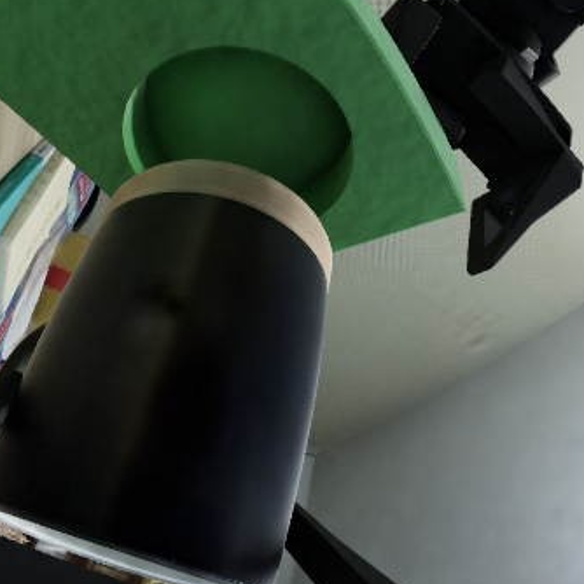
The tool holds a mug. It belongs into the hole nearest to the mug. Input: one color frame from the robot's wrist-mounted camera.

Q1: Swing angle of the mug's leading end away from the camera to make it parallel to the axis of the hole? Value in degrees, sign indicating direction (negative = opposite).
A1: 2
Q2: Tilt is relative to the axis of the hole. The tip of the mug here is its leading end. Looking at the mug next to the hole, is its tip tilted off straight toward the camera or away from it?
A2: Its tip is tilted off toward the camera.
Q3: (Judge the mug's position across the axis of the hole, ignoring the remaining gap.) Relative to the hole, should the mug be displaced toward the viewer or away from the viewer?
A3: Toward the viewer
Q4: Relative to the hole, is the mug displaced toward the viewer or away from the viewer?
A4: Away from the viewer
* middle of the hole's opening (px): (234, 152)
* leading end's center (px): (216, 245)
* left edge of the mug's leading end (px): (109, 212)
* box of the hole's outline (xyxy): [122, 46, 353, 235]
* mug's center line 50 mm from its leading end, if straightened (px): (176, 372)
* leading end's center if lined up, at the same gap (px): (218, 202)
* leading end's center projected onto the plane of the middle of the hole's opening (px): (232, 193)
